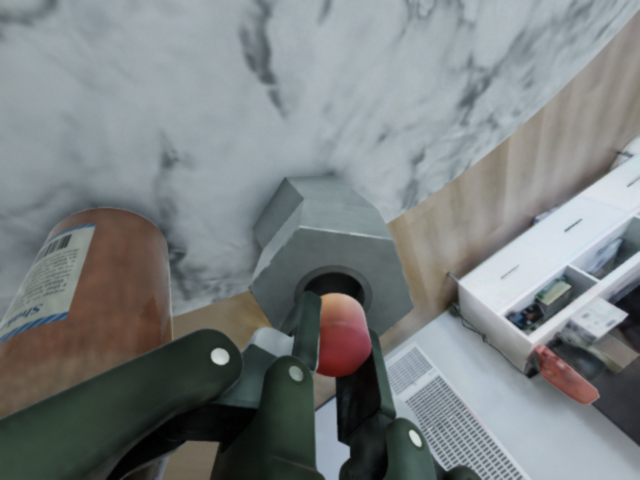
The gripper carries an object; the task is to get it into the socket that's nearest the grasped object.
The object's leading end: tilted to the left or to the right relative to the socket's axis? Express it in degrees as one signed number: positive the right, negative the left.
0

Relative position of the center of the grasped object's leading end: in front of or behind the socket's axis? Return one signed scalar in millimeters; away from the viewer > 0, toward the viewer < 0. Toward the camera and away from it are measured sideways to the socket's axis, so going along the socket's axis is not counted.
1

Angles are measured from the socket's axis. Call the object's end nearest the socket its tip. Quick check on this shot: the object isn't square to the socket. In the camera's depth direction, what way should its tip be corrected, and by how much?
Toward the camera, 5°
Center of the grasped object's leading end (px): (334, 318)
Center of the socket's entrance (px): (333, 298)
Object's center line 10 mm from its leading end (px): (335, 334)
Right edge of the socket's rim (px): (364, 296)
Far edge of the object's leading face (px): (335, 343)
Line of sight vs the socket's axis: 38°
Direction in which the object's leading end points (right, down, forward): [0.01, -0.35, 0.93]
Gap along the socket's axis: 12 mm
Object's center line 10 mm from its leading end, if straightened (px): (335, 336)
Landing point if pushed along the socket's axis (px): (333, 299)
